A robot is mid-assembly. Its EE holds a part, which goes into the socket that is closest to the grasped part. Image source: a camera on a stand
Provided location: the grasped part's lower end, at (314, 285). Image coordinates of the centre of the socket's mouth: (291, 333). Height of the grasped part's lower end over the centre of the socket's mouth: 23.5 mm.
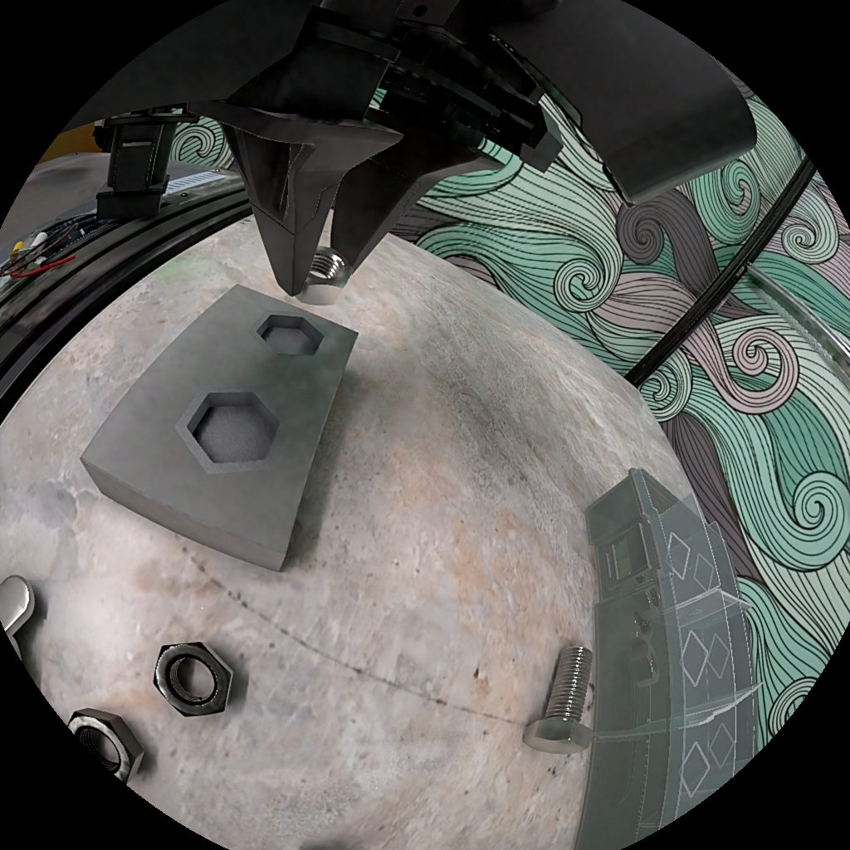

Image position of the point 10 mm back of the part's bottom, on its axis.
(321, 267)
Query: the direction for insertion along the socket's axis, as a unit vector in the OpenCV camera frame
[-0.48, 0.60, 0.64]
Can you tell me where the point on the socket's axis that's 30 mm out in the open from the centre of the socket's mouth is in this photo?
(310, 274)
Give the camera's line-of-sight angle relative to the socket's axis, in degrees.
54.0
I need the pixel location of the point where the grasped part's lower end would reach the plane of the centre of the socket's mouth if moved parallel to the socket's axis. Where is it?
(299, 329)
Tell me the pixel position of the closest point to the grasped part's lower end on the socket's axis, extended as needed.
(305, 288)
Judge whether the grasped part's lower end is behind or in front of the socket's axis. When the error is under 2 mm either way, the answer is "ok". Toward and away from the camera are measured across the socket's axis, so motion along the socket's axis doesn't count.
behind
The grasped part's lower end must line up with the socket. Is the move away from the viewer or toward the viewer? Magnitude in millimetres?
4.7 mm toward
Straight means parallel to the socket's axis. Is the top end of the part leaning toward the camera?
Yes
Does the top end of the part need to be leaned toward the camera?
No
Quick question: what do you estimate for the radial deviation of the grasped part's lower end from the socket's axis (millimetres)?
5.6
